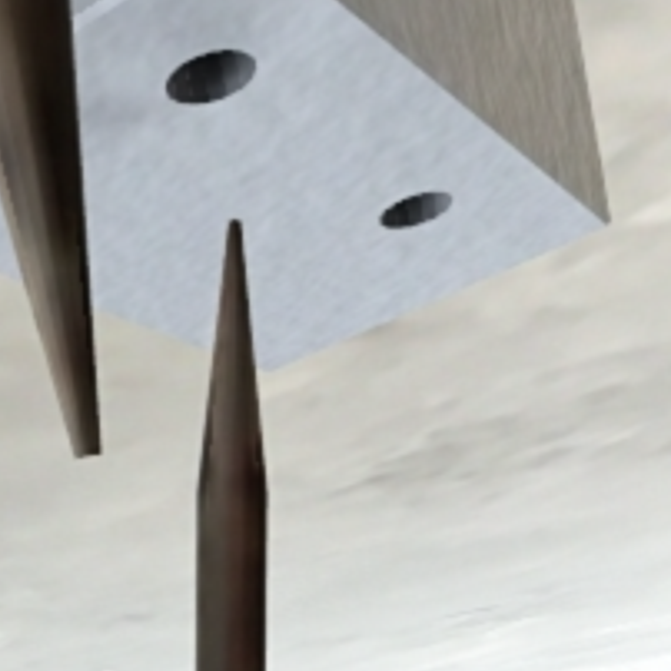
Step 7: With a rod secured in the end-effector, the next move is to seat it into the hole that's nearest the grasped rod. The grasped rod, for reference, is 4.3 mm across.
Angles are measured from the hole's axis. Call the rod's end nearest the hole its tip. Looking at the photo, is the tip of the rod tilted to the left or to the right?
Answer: To the right.
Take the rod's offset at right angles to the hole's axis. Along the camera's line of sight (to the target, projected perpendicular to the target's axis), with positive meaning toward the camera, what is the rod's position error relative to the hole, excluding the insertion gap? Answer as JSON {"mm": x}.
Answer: {"mm": -3.4}
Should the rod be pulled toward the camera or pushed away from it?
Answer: pulled
